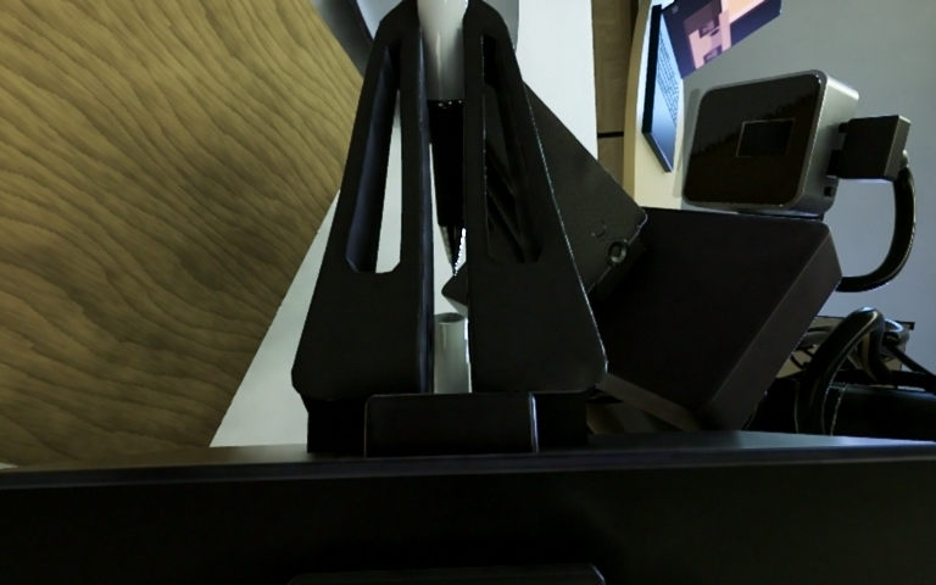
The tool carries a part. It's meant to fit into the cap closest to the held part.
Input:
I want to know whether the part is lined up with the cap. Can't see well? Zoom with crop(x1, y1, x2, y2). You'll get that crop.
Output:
crop(330, 130, 590, 390)
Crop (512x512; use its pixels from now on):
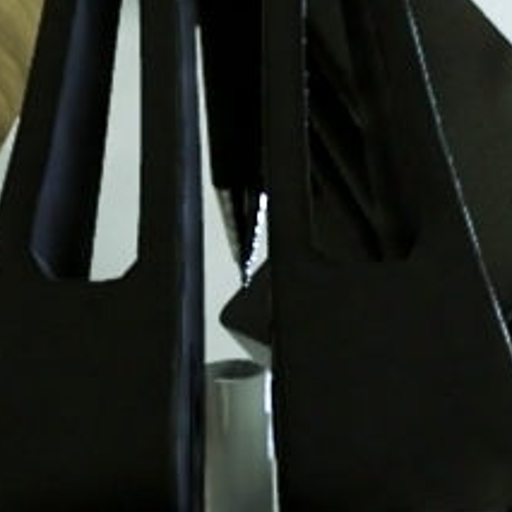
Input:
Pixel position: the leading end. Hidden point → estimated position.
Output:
(244, 290)
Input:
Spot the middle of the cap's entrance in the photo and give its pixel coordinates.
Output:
(233, 369)
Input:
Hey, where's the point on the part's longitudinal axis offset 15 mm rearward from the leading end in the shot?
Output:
(239, 161)
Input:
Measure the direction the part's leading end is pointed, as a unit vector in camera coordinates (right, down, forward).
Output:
[0.03, 0.91, 0.42]
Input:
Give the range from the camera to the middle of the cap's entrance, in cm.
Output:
12.3 cm
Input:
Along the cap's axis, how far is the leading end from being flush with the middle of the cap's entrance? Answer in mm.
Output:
12.2 mm
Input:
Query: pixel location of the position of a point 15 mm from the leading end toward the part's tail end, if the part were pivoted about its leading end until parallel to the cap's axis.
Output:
(238, 157)
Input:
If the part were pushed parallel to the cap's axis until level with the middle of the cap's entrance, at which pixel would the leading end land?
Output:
(249, 391)
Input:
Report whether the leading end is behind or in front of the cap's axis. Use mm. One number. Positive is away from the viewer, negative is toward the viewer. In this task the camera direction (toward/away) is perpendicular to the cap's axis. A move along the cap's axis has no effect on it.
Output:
-8.5
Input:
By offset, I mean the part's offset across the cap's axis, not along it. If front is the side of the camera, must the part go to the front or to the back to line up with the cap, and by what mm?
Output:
To the back, 8.5 mm.
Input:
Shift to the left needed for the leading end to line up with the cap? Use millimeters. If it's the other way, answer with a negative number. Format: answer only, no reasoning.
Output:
1.8
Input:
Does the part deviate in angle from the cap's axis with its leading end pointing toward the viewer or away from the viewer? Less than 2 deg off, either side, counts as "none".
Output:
Away
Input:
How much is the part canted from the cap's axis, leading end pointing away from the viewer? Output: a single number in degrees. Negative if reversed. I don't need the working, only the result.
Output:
9
